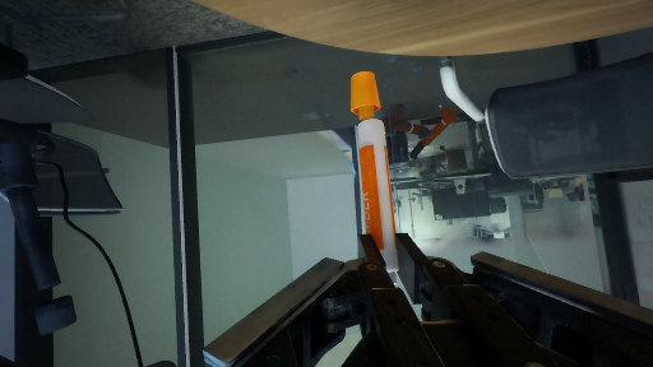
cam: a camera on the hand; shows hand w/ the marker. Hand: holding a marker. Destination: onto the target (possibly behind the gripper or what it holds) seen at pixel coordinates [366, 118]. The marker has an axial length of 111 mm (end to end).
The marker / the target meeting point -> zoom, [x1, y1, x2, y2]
[280, 60, 410, 190]
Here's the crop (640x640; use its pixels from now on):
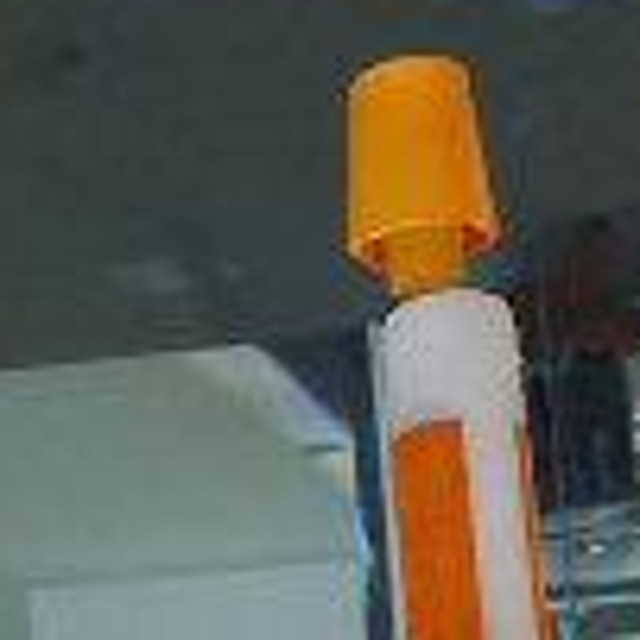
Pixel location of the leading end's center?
(446, 321)
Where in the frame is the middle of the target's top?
(427, 287)
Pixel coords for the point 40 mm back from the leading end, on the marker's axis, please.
(475, 608)
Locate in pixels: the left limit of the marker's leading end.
(382, 329)
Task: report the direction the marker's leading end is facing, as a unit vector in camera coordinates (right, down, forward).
[-0.05, -0.96, 0.28]
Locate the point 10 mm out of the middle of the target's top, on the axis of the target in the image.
(433, 360)
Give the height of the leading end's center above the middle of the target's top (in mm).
5.0 mm
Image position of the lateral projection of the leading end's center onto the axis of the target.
(430, 323)
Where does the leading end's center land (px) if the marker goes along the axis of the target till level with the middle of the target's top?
(443, 284)
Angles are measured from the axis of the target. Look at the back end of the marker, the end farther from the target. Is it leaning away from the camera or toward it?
Toward it
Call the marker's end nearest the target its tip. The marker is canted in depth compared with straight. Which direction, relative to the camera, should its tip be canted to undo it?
Toward the camera
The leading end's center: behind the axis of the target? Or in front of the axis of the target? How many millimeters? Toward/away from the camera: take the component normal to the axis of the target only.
Can't tell exactly from this view: probably between 10.0 mm in front and 3.0 mm behind. A closer look or another angle would help.
